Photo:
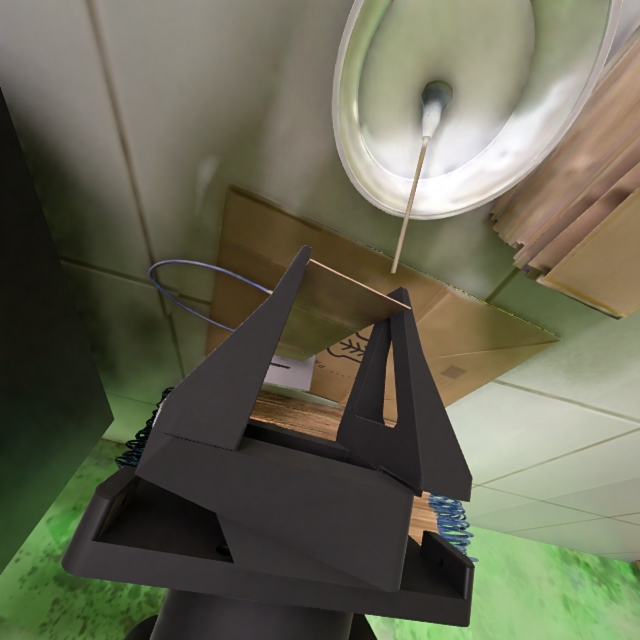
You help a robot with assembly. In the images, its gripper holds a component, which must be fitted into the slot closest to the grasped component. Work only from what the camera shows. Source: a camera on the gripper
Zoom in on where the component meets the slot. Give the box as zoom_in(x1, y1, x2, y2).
zoom_in(180, 270, 330, 420)
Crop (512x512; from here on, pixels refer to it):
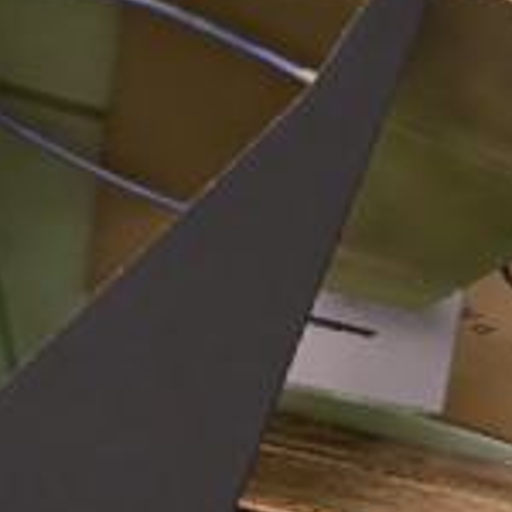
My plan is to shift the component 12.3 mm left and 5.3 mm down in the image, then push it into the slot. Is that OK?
Not yet. Swing the component's back end 4° left and 3° down in the image, pivoting on its leading end. Then make that move, and slide it straight in.
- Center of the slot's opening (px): [292, 314]
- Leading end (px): [341, 293]
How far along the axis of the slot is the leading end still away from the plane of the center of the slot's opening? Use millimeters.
Unclear when looking along the axis: about 0 to 18 mm. A side view would settle it.
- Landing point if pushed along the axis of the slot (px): [338, 296]
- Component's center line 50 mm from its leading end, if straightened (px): [370, 262]
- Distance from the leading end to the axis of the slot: 13.4 mm
